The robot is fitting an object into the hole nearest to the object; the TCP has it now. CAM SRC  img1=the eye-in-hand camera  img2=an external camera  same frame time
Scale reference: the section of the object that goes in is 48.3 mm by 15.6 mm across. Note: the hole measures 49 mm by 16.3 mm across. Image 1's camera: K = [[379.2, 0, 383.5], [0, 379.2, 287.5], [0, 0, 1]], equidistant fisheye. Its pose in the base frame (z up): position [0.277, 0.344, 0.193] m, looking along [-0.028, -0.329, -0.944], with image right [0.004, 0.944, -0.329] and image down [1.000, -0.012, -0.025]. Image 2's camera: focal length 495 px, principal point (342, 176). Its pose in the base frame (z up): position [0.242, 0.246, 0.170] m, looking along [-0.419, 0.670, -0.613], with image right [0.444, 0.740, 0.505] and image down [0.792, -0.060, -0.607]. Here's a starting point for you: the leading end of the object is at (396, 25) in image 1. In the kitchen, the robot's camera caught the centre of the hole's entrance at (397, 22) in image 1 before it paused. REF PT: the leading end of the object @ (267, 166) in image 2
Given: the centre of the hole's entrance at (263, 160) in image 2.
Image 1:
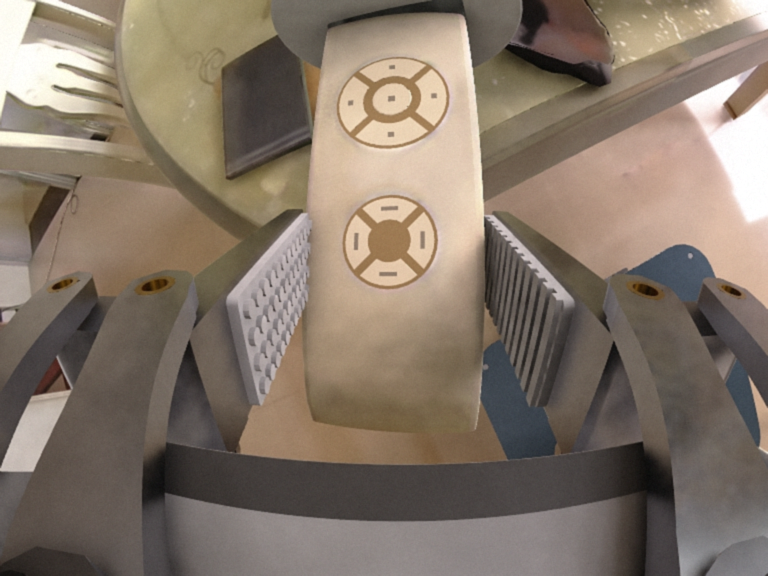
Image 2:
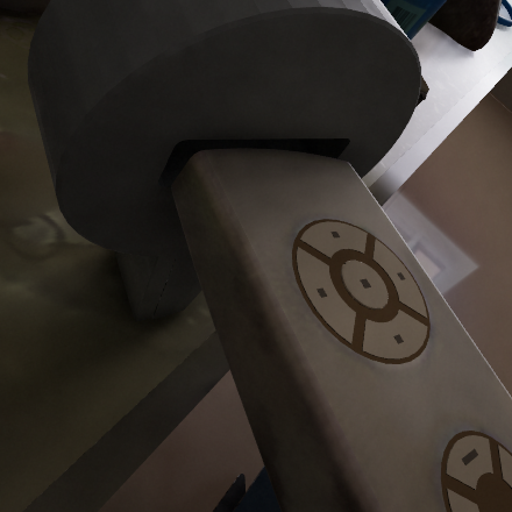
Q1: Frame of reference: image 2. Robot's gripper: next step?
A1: Turn the object 7.5° counterclockwise, as seen from its tail end. Then slide it straight in.

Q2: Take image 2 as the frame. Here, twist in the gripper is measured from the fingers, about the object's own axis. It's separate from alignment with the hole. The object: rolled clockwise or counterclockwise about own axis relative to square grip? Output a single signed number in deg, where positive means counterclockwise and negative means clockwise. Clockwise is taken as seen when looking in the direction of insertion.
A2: 10.4
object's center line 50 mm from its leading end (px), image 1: (396, 146)
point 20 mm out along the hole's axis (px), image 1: (398, 64)
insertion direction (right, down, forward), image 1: [0.00, -1.00, 0.03]
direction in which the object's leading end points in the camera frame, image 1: [0.01, -1.00, 0.06]
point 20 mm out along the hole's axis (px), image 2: (296, 229)
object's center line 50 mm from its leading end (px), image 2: (366, 358)
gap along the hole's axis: 2 mm
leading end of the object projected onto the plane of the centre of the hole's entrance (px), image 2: (264, 159)
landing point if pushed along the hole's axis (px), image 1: (396, 21)

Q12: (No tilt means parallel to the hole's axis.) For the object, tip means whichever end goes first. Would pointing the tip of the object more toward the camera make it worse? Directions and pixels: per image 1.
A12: No

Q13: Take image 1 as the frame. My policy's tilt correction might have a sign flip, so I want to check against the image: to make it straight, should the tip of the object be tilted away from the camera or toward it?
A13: The tip should be tilted toward the camera.
